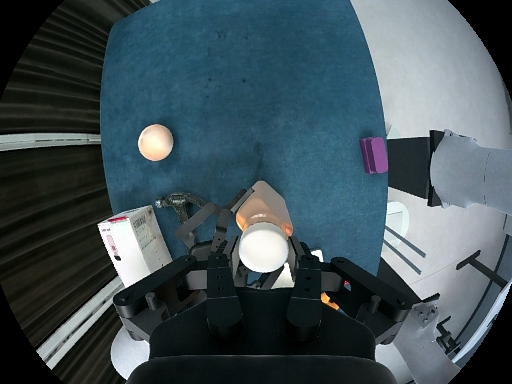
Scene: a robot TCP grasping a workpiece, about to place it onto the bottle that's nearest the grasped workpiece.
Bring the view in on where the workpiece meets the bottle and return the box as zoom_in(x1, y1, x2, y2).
zoom_in(200, 190, 300, 290)
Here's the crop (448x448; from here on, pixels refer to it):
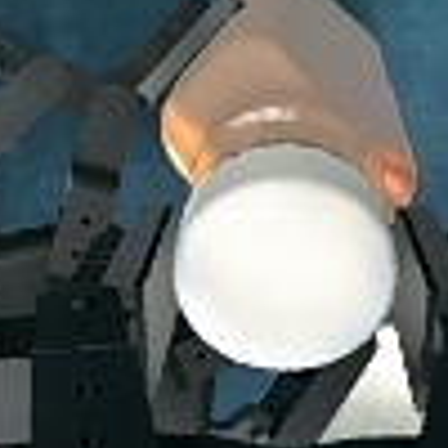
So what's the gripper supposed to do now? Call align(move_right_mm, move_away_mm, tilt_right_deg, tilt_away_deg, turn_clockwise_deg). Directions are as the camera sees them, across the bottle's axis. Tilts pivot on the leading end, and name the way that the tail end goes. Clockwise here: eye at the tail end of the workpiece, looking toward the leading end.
align(-0.3, -0.2, -1, -2, 0)
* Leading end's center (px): [286, 241]
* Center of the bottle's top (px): [285, 216]
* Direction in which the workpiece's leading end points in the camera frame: [0.04, -0.23, 0.97]
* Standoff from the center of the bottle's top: 0.0105 m
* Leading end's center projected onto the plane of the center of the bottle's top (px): [287, 218]
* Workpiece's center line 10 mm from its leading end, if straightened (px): [284, 266]
